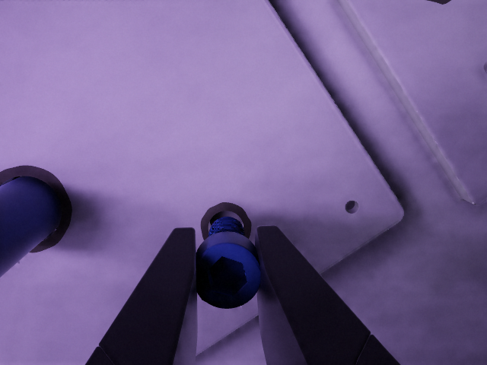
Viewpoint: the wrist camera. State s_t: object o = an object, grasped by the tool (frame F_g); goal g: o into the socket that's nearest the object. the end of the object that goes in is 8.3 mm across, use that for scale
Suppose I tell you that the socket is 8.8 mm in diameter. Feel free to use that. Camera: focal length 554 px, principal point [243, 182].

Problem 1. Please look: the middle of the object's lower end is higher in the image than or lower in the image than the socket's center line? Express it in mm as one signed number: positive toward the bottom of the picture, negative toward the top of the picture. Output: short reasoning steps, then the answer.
Leading end at [226, 232], socket at [225, 227]
Gap along the axis ≈ 10.4 mm
Pushed straight in, it lands at [226, 221]
Its miss has a component of 6.4 px toward the top of the picture
Scale that way ≈ 3.88 px/mm
Offset = 6.4 / 3.88 = 1.6 mm
=> -1.6
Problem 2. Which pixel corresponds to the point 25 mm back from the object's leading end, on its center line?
[226, 267]
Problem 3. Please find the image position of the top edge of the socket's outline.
[225, 210]
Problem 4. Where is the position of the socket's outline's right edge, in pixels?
[243, 227]
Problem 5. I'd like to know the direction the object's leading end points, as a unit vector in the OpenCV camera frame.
[-0.03, -0.17, 0.98]
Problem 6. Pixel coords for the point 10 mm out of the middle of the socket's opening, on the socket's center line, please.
[226, 239]
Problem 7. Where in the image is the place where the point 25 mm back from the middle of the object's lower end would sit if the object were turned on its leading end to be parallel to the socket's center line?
[227, 269]
